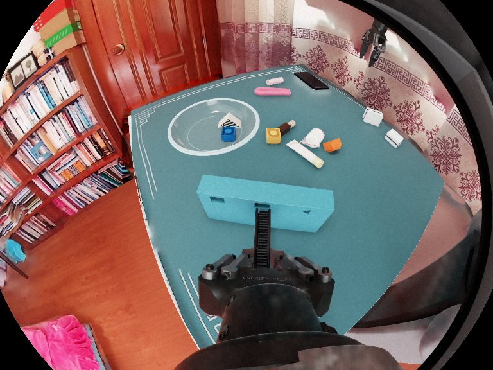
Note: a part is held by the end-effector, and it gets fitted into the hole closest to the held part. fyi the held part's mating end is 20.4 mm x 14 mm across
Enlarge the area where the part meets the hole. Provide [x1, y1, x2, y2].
[210, 180, 310, 280]
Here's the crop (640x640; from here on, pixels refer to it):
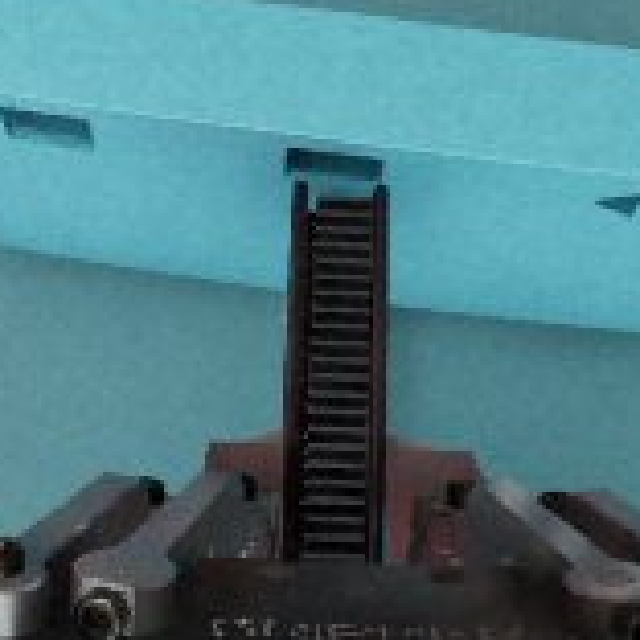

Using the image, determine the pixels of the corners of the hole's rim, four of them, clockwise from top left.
(285, 146), (385, 159), (379, 190), (284, 178)

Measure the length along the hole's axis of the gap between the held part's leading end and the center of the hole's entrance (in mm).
4.0 mm

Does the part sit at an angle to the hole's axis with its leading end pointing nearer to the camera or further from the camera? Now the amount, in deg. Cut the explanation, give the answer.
0 degrees

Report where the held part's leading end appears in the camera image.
(339, 194)

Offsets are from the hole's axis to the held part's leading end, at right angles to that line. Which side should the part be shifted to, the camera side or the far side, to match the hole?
The camera side, 3.8 mm.

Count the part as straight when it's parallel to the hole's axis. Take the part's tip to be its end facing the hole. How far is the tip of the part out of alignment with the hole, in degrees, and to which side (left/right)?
6 degrees, left

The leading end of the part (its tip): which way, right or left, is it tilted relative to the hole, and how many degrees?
Left, 6°

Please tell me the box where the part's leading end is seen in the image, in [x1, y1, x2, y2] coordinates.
[291, 177, 389, 210]

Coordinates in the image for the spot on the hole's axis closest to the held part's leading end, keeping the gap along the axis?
(331, 185)

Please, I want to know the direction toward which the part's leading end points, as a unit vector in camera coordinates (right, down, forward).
[0.07, -0.83, 0.56]

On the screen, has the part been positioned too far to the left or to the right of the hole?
It has been positioned too far to the right.

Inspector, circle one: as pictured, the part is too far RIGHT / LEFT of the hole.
Right

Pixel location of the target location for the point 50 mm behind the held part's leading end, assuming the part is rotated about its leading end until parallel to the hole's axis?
(307, 415)

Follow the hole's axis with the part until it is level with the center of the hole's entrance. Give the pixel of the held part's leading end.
(341, 178)

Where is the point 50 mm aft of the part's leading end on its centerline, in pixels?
(332, 417)

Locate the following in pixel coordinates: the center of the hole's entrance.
(333, 169)

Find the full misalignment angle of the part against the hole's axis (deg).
6 degrees
